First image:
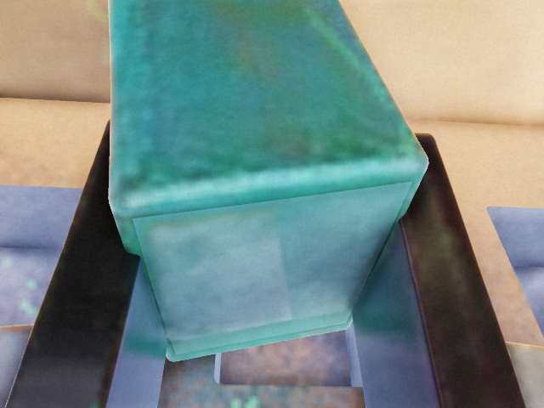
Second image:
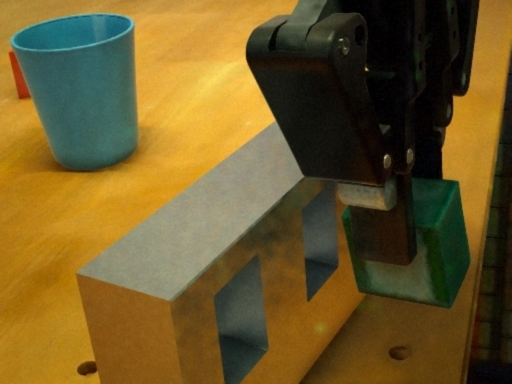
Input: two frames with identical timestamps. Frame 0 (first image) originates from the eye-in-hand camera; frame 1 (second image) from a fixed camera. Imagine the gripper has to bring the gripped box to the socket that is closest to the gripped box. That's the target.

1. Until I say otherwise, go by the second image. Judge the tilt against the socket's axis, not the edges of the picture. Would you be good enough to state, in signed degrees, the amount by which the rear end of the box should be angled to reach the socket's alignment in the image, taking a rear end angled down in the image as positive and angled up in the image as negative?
+4.0°
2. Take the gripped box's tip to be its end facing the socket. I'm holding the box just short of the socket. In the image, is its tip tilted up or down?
Down
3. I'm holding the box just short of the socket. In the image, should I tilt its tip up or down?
Up
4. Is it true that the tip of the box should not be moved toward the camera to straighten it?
No
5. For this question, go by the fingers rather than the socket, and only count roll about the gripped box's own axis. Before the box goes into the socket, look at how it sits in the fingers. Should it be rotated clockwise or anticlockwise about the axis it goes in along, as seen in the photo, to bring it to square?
It should be rotated clockwise.
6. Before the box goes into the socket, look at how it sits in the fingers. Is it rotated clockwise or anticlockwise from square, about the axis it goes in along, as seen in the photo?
It's rotated anticlockwise from square.
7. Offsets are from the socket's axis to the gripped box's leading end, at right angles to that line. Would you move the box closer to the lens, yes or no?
Yes
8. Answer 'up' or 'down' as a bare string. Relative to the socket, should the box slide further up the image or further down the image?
down
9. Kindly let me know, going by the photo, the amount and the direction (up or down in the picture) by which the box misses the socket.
Up, 6 mm
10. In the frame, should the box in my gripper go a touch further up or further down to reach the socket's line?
down
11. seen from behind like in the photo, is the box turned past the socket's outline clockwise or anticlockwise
anticlockwise
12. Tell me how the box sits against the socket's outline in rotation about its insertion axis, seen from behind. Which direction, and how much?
Counterclockwise, 12.2 degrees
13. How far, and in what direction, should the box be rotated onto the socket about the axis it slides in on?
12.2 degrees clockwise
